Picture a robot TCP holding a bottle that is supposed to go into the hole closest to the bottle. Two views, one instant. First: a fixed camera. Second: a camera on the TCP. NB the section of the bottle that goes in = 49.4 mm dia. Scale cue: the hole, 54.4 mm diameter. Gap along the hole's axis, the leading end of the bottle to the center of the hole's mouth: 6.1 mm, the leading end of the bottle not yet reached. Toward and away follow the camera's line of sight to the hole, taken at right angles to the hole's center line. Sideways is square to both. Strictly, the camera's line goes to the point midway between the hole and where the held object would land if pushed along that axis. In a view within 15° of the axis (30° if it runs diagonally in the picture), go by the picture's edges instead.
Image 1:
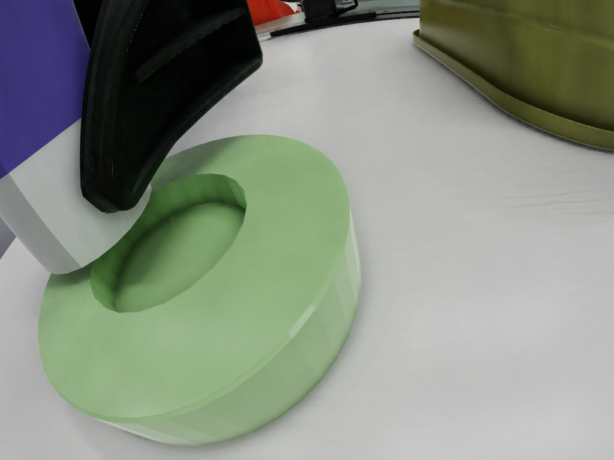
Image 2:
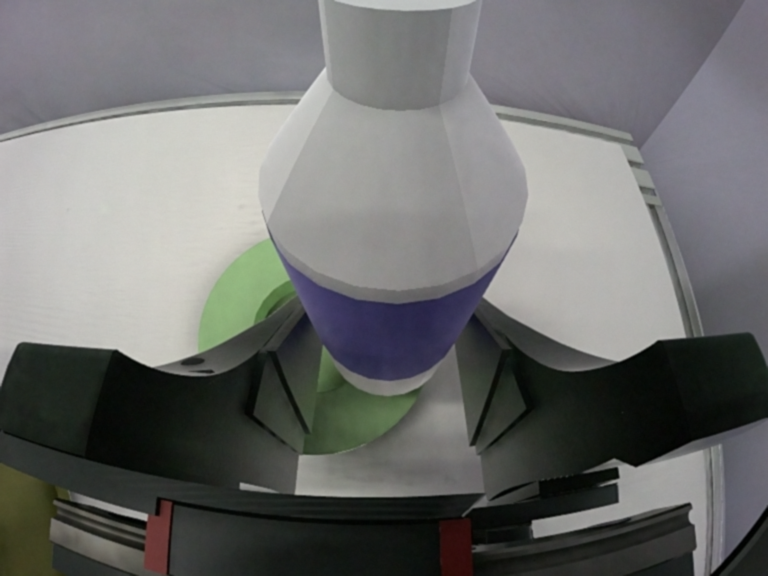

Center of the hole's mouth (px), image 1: (160, 231)
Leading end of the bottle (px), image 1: (92, 217)
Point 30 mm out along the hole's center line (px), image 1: (104, 146)
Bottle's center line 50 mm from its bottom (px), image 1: (18, 93)
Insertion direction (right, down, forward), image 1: [0.23, 0.70, 0.68]
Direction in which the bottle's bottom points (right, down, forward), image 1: [0.16, 0.70, 0.70]
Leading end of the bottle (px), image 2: (387, 337)
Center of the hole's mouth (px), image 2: (312, 330)
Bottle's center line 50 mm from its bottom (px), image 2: (389, 288)
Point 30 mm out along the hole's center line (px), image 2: (304, 305)
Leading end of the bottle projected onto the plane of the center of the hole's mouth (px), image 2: (386, 341)
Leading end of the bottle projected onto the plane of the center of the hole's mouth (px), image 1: (102, 230)

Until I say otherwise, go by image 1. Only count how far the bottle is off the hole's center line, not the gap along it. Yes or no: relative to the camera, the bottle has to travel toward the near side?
Yes

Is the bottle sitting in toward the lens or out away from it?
out

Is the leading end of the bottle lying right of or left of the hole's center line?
Left

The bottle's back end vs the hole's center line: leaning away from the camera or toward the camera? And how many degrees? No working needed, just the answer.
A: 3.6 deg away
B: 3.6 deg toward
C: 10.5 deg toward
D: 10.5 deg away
B

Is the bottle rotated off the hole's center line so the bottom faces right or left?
Left

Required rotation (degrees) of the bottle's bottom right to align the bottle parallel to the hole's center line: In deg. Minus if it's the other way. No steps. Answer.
2.1

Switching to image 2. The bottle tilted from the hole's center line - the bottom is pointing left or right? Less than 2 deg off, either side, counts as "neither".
Right

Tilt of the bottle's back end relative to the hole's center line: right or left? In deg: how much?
Left, 4.1 deg
